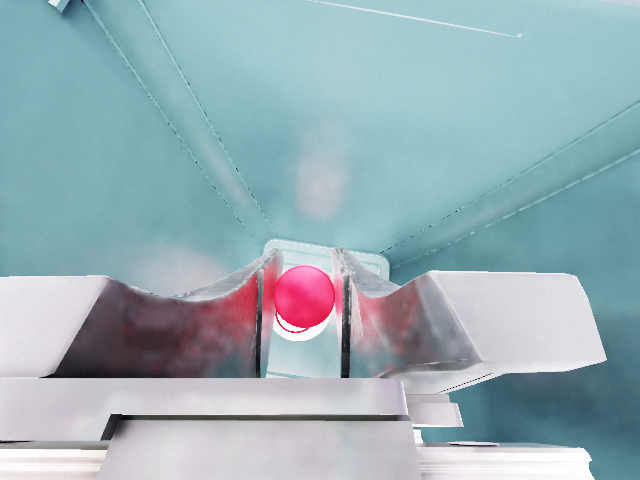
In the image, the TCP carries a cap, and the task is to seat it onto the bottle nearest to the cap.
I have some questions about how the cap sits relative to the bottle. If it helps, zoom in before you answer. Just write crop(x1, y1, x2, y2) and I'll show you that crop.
crop(250, 250, 360, 360)
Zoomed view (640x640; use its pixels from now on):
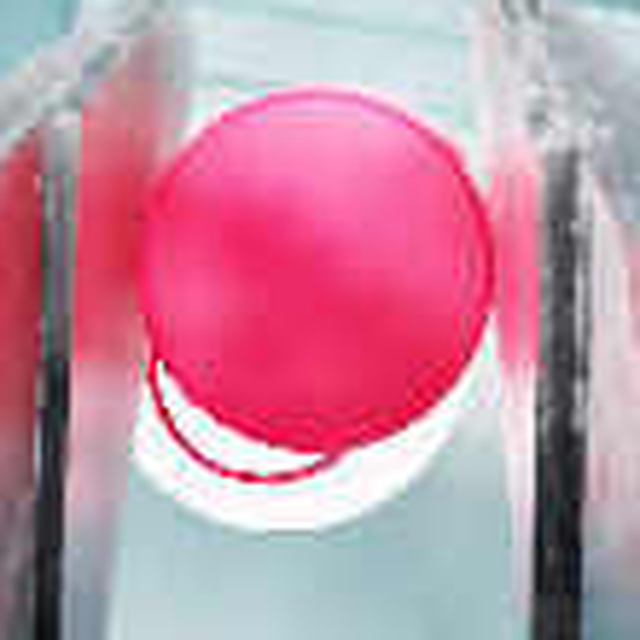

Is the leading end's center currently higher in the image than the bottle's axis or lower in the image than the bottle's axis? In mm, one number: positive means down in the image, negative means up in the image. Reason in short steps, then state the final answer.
Leading end at (327,249), bottle at (266,360)
Gap along the axis ≈ 34.9 mm
Pushed straight on, it lands at (328,251)
Its miss has a component of 109.3 px up in the image
Scale that way ≈ 8.81 px/mm
Offset = 109.3 / 8.81 = 12.4 mm
So: -12.4

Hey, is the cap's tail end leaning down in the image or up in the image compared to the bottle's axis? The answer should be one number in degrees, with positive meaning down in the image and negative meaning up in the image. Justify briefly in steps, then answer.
Leading end at (327,249)
10 mm back along its center line: (317,266)
If it were straight, that would be at (326,249)
The difference has a component of 17.1 px down in the image
At about 11.76 px/mm, that's 17.1 / 11.76 = 1.5 mm
Its tail end leans asin(1.5 / 10) = 9° that way, so its leading end points up in the image
So: 9

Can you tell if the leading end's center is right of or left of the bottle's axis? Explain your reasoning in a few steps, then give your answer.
Leading end at (327,249), bottle at (266,360)
Gap along the axis ≈ 34.9 mm
Pushed straight on, it lands at (328,251)
Its miss has a component of 60.7 px right
Scale that way ≈ 8.56 px/mm
Offset = 60.7 / 8.56 = 7.1 mm
So: right
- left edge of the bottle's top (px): (157,360)
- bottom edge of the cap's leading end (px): (327,421)
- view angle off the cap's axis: 10°
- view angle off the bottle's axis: 5°
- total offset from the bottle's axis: 14.3 mm
